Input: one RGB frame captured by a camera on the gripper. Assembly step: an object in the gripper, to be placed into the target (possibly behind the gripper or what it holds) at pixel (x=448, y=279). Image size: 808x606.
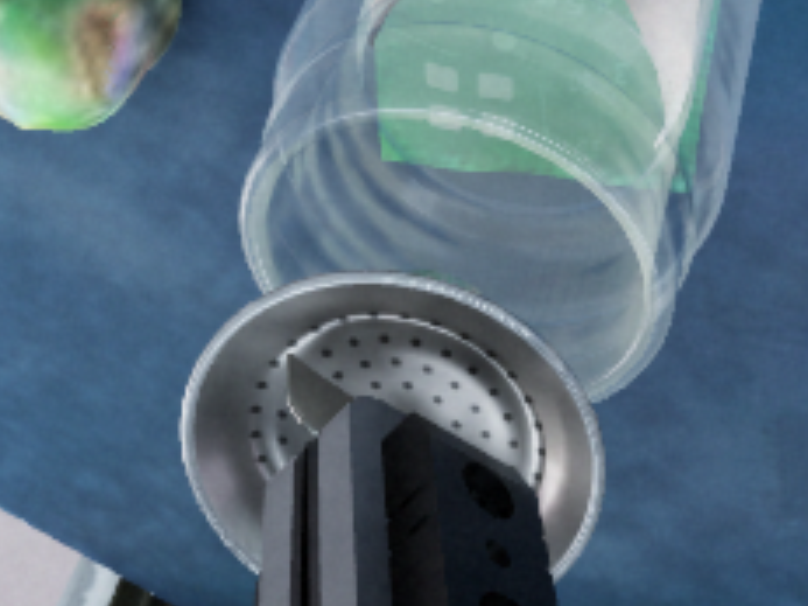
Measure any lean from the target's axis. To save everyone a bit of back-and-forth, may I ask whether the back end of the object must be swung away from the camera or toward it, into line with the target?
Away
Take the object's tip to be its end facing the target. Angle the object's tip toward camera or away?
toward
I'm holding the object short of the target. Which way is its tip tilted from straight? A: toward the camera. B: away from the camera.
B
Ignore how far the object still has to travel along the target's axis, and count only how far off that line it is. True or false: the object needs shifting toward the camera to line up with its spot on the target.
True
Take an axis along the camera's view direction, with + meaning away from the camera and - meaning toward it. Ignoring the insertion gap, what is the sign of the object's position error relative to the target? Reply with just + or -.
+
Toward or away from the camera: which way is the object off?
Away from the camera
